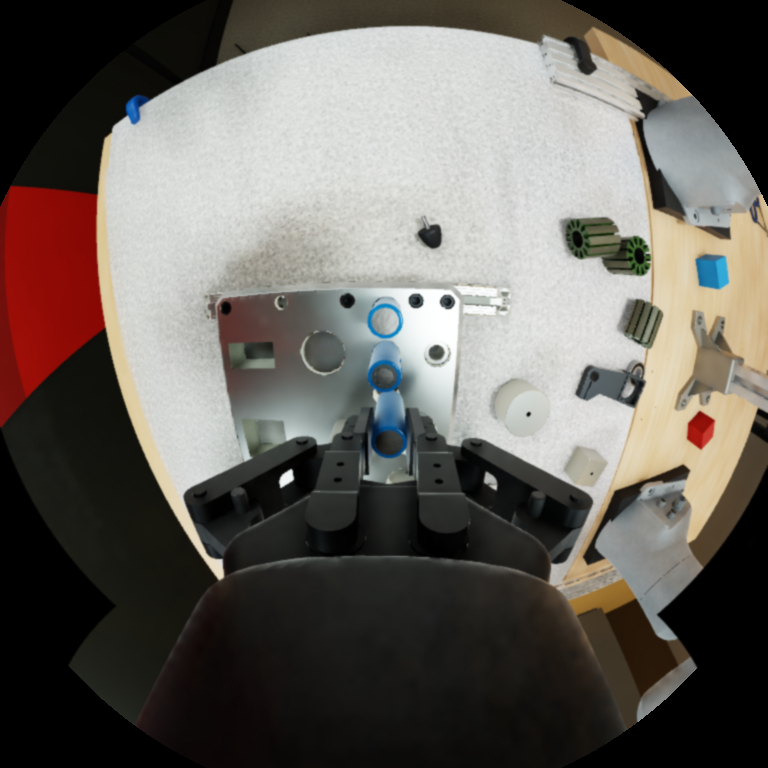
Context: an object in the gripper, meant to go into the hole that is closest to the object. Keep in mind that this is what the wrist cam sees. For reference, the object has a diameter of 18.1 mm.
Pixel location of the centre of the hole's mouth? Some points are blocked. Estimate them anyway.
[385, 394]

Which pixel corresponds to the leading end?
[390, 401]

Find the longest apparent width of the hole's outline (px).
26 px

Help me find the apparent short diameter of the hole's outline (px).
23 px

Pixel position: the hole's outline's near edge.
[386, 382]

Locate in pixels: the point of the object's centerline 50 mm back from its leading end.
[389, 431]

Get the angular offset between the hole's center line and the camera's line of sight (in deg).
22°

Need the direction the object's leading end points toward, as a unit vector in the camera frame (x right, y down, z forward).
[0.03, -0.26, 0.96]

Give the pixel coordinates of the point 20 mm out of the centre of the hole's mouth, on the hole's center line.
[385, 406]

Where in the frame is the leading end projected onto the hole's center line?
[385, 398]

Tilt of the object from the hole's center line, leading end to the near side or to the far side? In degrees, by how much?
Far side, 5°

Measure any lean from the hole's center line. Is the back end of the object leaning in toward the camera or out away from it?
toward

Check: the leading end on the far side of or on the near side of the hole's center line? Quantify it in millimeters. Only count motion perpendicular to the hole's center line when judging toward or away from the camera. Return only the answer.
Far side, 3 mm

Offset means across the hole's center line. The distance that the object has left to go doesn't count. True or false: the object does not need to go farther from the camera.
True

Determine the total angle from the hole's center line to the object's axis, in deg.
5°
